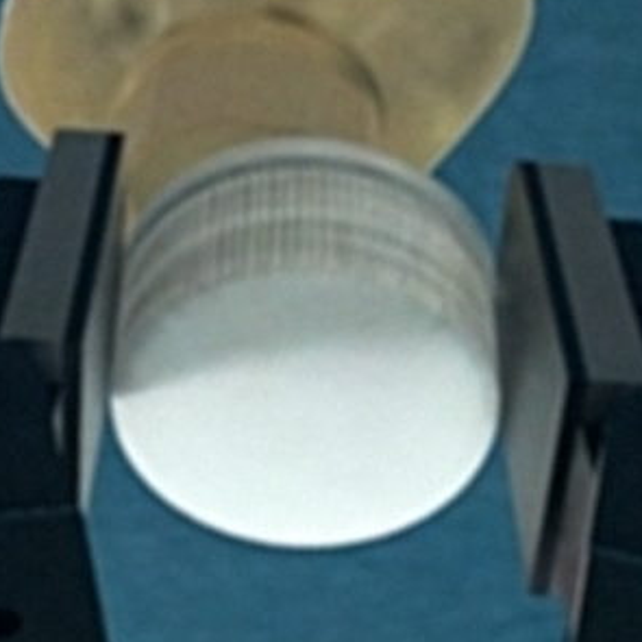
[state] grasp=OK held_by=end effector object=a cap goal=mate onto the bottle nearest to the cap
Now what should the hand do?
Move the cap 7.3 mm to the left and 4.0 mm away from the viewer. Then guide it straight on.
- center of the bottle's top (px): [238, 241]
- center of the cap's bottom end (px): [305, 288]
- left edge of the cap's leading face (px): [117, 276]
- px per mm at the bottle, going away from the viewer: 7.4
